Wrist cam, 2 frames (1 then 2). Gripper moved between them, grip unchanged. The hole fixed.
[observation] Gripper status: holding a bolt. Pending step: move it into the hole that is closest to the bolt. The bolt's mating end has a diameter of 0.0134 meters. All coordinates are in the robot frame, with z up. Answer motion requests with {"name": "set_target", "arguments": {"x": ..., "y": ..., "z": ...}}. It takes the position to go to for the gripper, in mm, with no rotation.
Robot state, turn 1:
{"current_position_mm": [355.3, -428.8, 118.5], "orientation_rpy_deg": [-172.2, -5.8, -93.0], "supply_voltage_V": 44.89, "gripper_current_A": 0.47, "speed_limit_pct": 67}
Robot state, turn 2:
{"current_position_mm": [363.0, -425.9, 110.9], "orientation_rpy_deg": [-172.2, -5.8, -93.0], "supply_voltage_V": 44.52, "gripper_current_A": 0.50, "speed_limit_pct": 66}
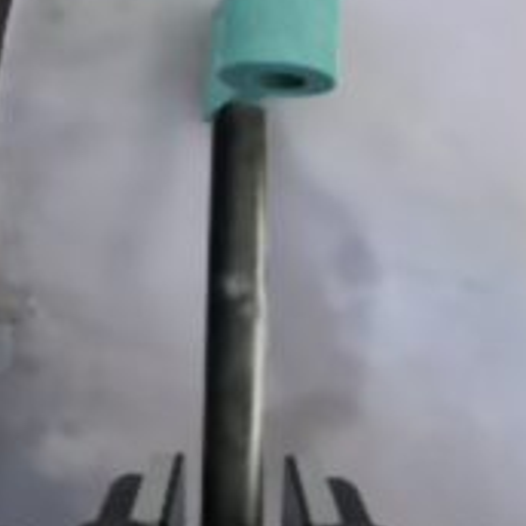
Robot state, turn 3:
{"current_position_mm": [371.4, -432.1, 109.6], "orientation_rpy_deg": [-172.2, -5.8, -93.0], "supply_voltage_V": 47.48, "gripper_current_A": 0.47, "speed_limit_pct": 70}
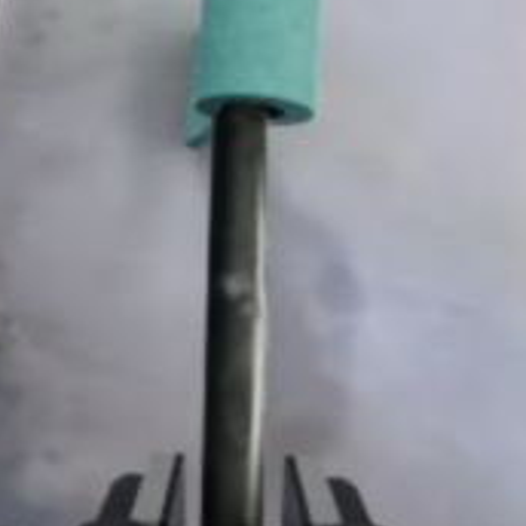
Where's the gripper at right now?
[371.4, -432.1, 109.6]
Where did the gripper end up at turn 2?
[363.0, -425.9, 110.9]
